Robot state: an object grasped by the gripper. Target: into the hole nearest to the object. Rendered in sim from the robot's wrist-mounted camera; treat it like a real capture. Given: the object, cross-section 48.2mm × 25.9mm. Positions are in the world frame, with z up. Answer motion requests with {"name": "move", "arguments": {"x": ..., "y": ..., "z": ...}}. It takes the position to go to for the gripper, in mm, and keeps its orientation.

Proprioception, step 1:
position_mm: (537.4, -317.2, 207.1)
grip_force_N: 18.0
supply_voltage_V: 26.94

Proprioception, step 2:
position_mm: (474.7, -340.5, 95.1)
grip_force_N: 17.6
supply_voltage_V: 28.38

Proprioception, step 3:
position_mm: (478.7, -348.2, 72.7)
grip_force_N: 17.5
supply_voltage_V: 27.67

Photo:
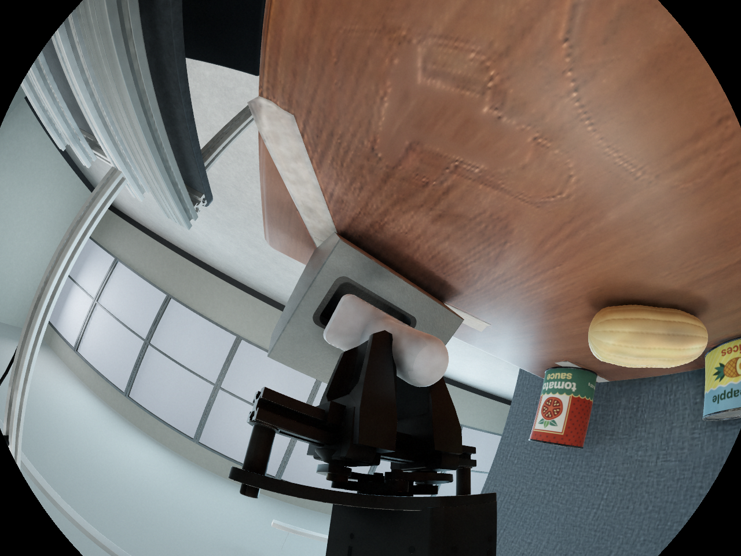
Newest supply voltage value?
27.67 V

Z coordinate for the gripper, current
72.7

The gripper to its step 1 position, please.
{"name": "move", "arguments": {"x": 537.4, "y": -317.2, "z": 207.1}}

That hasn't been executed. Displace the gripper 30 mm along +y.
{"name": "move", "arguments": {"x": 478.7, "y": -318.2, "z": 72.7}}
